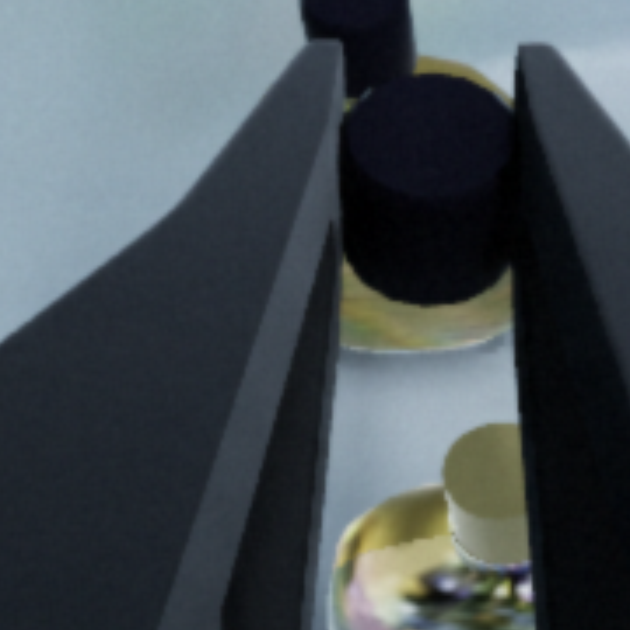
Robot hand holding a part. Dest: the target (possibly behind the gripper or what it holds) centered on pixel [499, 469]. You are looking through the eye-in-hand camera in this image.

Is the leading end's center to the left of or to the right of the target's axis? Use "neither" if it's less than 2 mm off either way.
left
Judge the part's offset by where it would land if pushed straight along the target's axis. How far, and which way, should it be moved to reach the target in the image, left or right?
2.9 mm right
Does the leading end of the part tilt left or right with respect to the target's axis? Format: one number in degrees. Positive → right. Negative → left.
-6.3
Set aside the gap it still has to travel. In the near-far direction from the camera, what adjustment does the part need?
Move it nearer the camera.
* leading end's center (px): (429, 238)
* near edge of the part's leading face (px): (440, 310)
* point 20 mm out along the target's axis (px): (485, 371)
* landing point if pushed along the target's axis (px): (462, 423)
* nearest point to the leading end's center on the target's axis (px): (473, 291)
